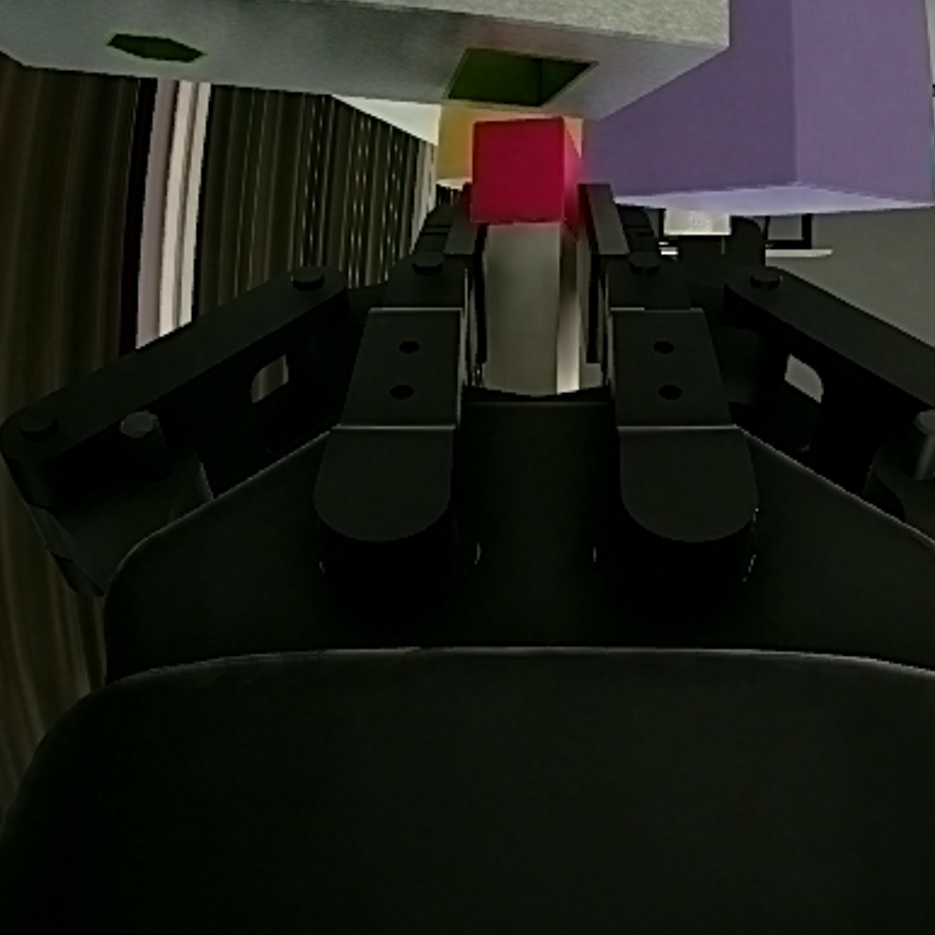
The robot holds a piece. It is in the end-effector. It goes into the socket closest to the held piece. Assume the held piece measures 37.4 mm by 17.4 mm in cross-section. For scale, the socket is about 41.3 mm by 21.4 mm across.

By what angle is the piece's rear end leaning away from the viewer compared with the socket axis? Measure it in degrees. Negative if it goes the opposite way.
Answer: -9
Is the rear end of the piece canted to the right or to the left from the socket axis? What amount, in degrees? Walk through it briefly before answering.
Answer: Leading end at (534,147)
30 mm back along its center line: (535,290)
If it were straight, that would be at (527,290)
The difference has a component of 7.2 px to the right
At about 4.91 px/mm, that's 7.2 / 4.91 = 1.5 mm
Its rear end leans asin(1.5 / 30) = 3° that way, so its leading end points to the left
So: 3° right
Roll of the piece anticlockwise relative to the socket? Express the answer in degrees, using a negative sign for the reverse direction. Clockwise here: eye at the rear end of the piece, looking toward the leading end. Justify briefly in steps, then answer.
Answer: Across its leading end, its midline runs from (494,149) to (575,145)
Matched to the socket, that would run from (493,144) to (574,150)
So it's rolled about 23° anticlockwise
So: 23
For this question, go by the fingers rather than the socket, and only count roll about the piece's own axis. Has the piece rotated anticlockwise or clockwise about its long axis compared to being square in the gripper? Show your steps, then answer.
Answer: Across its leading end, its midline runs from (494,149) to (575,145)
Square in the fingers, that would run from (493,147) to (576,147)
So it's rolled about 10° anticlockwise
So: anticlockwise
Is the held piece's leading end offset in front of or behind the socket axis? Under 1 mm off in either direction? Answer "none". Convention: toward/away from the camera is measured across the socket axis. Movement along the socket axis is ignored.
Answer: behind
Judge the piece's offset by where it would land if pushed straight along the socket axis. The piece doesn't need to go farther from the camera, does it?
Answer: No, it doesn't.
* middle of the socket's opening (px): (510,83)
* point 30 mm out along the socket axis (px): (502,234)
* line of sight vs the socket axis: 77°
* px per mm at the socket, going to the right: 5.0
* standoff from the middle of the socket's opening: 11.0 mm
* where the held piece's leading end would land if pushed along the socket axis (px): (537,96)
